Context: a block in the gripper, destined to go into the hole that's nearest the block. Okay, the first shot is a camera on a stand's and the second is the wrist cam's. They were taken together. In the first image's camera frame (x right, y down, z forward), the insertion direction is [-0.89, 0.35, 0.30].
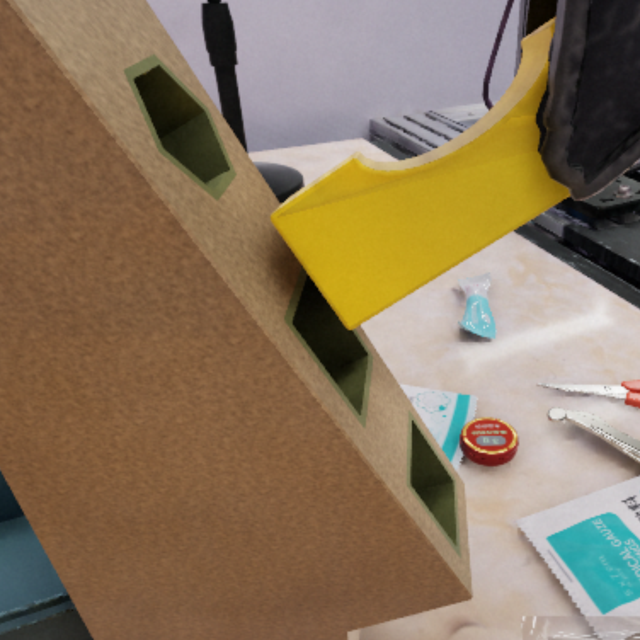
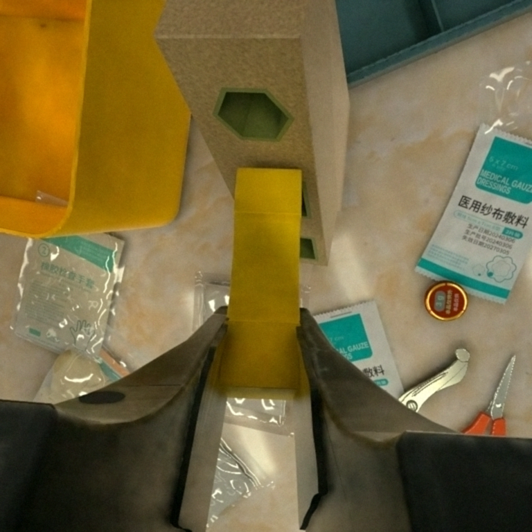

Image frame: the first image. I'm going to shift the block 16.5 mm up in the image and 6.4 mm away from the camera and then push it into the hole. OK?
Not yet. That move goes the wrong way. Tilt the block's rear end 7 deg down in the image and 8 deg toward the camera, pivoting on its leading end. Twist it 10 deg counterclockwise, as seen from its rear end. Move the block 16.5 mm down in the image and 6.4 mm away from the camera. Then push it straight in.
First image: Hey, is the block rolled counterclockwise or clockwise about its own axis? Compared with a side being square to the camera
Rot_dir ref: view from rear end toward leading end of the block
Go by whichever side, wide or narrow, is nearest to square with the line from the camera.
Counterclockwise
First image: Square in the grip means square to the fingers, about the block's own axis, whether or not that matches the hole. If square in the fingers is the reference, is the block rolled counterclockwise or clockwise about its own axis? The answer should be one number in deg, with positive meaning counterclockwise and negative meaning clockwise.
0
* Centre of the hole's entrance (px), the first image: (335, 340)
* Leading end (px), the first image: (315, 263)
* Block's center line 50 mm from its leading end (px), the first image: (530, 124)
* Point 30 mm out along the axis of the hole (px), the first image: (457, 287)
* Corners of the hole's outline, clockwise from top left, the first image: (310, 267), (368, 354), (360, 417), (291, 323)
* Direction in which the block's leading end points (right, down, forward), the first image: [-0.85, 0.50, 0.18]
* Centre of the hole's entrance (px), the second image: (277, 198)
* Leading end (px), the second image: (269, 188)
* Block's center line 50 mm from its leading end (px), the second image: (263, 312)
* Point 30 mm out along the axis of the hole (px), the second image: (262, 262)
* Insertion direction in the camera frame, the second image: [0.21, -0.92, 0.33]
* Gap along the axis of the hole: 5.9 mm
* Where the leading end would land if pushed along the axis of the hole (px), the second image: (272, 175)
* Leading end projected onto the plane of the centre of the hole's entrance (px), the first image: (291, 275)
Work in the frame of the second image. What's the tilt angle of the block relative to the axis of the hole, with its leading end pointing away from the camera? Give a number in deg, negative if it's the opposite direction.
6
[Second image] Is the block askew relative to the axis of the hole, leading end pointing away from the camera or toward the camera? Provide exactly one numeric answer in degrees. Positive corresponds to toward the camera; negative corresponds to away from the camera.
-6
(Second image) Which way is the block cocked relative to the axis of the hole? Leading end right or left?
Left
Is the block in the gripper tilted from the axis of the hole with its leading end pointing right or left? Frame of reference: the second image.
Left
